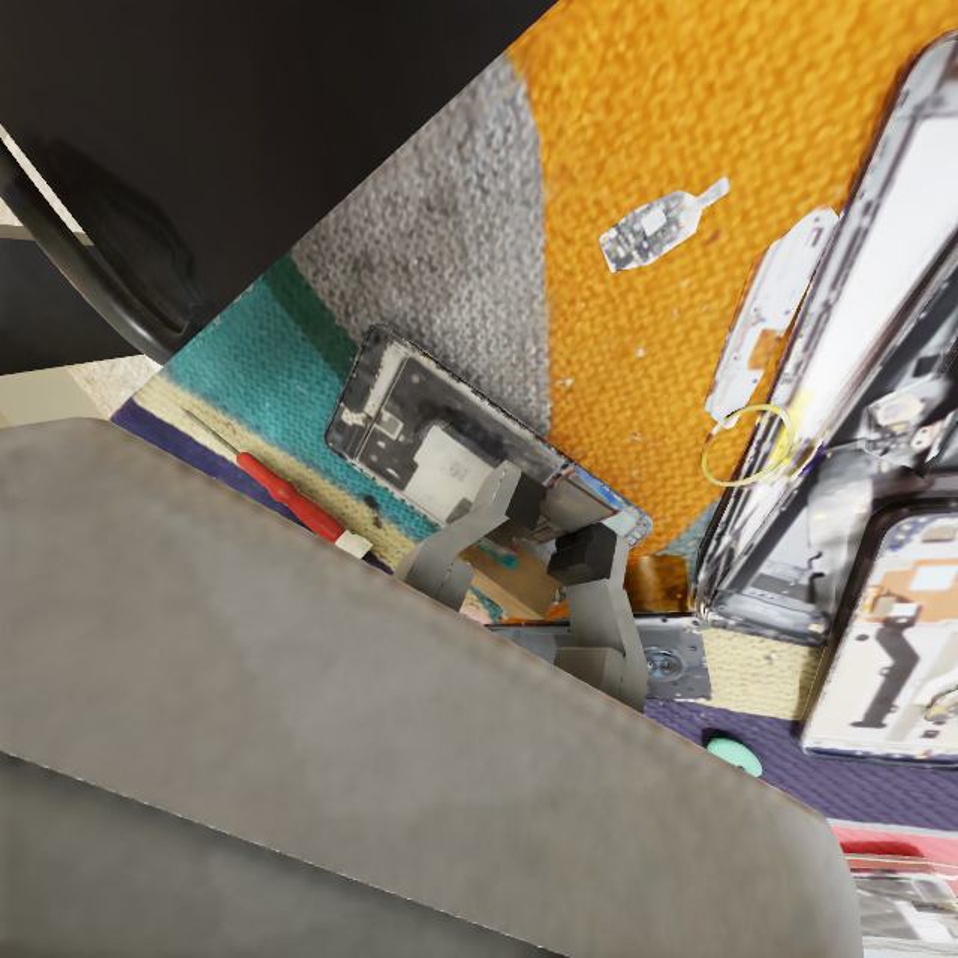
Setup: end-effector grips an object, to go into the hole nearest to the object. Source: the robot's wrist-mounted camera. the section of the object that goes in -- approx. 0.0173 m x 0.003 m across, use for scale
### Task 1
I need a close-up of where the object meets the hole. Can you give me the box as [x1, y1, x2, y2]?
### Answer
[420, 440, 600, 620]
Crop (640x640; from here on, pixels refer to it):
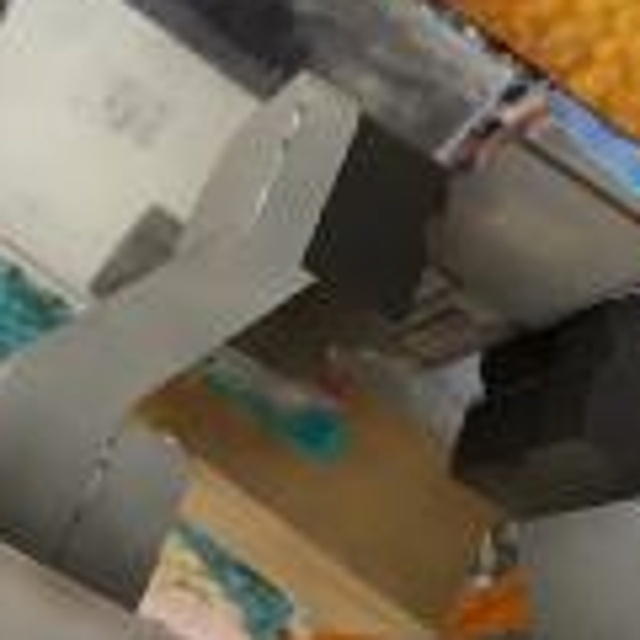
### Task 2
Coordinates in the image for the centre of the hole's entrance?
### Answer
[264, 392]
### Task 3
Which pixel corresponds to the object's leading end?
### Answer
[240, 375]
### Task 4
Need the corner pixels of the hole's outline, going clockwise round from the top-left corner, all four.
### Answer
[211, 331], [335, 424], [317, 454], [191, 360]
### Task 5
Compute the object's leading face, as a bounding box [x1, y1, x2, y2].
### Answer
[188, 336, 292, 415]
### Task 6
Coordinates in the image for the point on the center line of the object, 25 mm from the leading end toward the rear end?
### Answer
[355, 320]
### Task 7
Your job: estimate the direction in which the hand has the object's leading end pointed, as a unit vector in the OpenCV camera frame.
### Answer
[-0.44, 0.37, 0.82]
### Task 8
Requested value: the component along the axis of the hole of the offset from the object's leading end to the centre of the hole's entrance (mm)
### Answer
4.5
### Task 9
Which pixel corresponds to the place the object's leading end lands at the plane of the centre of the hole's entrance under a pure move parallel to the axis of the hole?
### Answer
[228, 381]
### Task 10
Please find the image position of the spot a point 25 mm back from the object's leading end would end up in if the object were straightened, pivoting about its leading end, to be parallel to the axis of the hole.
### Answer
[324, 335]
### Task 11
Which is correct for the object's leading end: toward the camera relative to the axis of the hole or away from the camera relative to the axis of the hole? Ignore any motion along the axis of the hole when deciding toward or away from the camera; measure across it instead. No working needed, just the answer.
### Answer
Toward
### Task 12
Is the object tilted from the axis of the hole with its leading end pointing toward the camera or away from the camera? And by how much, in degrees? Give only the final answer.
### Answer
9 deg toward
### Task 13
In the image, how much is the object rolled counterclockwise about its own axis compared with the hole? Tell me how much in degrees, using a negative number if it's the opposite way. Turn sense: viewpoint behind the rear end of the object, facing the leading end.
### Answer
7
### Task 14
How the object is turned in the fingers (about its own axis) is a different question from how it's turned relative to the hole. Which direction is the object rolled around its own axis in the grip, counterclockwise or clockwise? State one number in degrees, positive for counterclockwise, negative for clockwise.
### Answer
-1
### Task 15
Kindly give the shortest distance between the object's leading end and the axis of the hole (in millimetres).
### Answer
4.7
